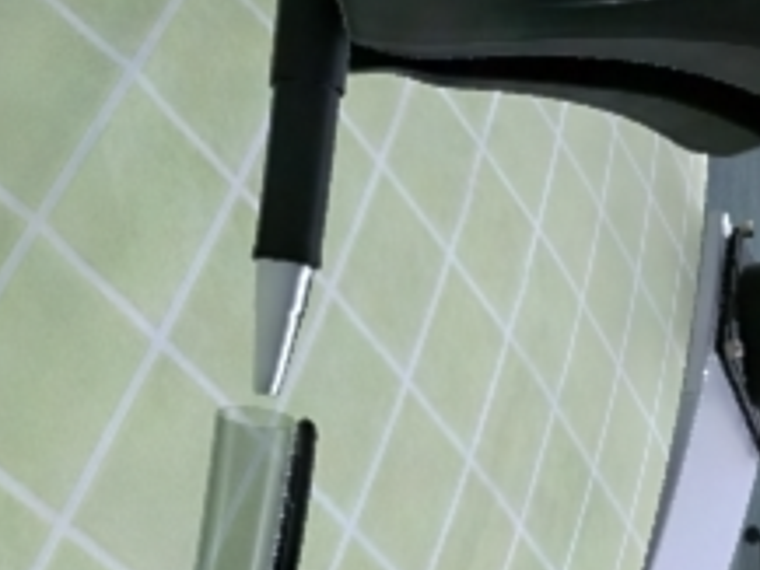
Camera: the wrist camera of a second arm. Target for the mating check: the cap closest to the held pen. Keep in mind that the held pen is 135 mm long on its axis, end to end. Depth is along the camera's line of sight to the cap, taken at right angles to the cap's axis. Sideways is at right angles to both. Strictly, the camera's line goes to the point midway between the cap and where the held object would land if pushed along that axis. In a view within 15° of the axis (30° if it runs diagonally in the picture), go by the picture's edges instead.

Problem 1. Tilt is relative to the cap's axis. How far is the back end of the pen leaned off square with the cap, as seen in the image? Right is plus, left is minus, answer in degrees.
2°
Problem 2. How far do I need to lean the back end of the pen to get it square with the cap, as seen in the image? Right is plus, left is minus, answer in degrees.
-2°
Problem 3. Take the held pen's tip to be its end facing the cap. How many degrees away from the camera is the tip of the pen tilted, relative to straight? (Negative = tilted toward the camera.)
-11°
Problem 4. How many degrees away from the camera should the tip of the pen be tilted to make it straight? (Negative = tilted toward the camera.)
11°
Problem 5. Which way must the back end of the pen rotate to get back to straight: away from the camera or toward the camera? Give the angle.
Toward the camera, 11°
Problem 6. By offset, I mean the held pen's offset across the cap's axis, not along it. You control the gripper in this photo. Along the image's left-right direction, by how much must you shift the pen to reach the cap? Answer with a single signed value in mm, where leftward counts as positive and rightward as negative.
+0.7 mm
